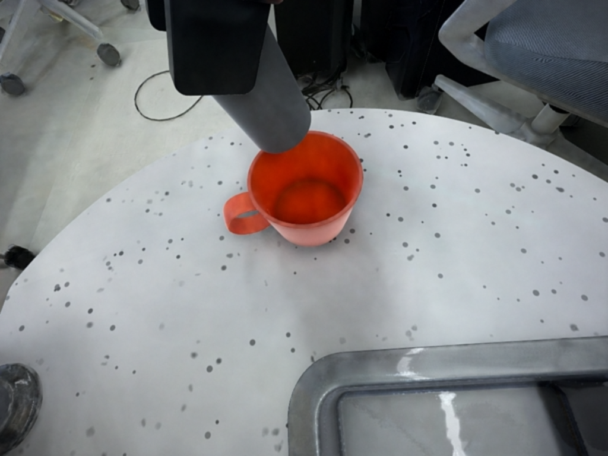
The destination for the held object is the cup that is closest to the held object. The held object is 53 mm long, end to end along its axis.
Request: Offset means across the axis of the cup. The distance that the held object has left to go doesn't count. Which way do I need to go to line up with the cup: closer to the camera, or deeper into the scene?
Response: Closer to the camera.

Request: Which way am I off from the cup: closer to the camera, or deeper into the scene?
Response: Deeper into the scene.

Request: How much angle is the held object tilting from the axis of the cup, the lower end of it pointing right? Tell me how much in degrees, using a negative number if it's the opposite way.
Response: +15

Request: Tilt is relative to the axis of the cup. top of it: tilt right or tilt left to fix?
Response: right

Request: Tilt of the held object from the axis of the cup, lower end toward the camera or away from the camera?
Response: Away

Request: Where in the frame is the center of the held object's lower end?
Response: [282, 127]

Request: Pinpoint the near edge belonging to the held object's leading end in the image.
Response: [288, 152]

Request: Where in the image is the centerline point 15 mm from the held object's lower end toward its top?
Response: [267, 105]

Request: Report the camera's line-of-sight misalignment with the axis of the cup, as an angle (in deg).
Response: 35

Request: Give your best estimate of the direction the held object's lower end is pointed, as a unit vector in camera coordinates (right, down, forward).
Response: [0.32, 0.26, 0.91]

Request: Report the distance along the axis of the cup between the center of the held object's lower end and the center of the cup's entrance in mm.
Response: 22 mm

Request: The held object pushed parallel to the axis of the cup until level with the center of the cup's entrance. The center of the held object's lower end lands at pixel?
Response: [289, 159]

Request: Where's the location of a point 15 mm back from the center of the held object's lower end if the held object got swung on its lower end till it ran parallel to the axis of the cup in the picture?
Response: [276, 99]
